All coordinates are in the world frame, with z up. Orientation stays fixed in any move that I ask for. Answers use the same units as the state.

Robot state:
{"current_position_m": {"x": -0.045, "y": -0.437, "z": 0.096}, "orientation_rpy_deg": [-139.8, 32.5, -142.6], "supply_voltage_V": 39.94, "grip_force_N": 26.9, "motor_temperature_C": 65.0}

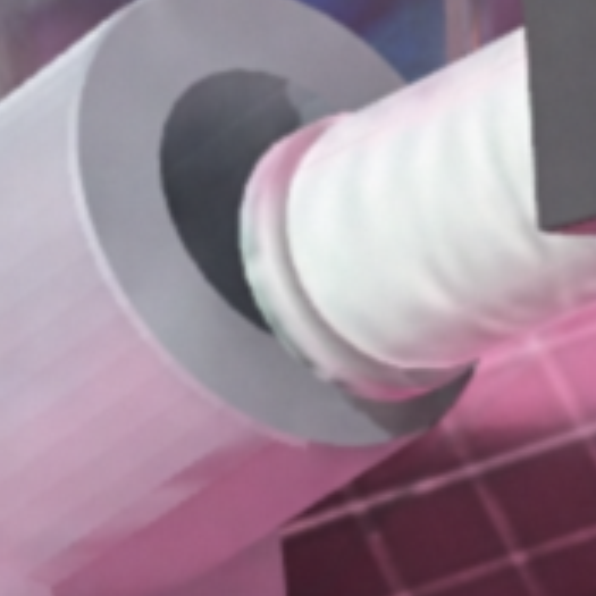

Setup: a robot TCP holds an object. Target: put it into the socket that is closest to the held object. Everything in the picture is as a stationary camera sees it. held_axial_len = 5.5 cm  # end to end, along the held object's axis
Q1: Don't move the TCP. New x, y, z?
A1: {"x": -0.045, "y": -0.437, "z": 0.096}
